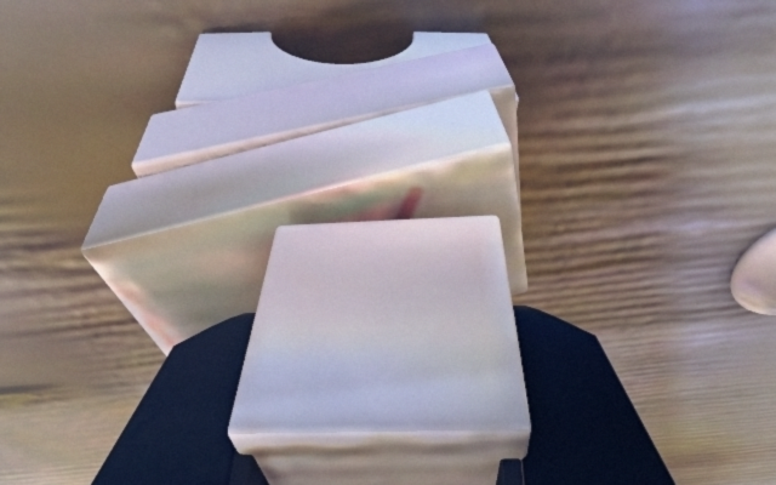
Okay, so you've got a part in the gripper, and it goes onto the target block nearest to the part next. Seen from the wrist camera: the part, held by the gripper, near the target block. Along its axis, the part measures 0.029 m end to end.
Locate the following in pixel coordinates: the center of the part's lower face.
(394, 290)

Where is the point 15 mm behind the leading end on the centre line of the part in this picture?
(391, 382)

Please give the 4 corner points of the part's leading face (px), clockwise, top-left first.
(273, 223), (498, 212), (493, 346), (313, 351)

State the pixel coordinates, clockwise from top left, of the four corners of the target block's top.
(75, 250), (513, 143), (530, 294), (176, 372)

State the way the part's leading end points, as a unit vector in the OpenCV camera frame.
[0.03, -0.70, 0.71]

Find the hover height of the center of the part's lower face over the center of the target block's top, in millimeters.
4.1

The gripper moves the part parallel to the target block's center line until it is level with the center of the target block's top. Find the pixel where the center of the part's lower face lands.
(391, 270)

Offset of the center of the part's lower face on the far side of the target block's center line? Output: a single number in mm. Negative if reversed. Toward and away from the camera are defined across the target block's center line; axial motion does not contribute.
0.1

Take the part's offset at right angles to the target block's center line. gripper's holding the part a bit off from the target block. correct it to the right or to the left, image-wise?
to the left

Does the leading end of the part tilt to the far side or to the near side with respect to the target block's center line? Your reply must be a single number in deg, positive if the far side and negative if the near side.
-2

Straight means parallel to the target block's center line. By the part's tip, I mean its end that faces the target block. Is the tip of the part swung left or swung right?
It's swung right.

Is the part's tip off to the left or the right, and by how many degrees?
The right, 7°

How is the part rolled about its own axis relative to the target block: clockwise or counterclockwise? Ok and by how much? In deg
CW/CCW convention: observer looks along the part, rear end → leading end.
8 degrees clockwise

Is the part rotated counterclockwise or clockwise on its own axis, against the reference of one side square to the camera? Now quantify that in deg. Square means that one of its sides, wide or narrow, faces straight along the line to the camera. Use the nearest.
6 degrees counterclockwise

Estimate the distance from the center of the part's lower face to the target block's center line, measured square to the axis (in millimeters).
10.4
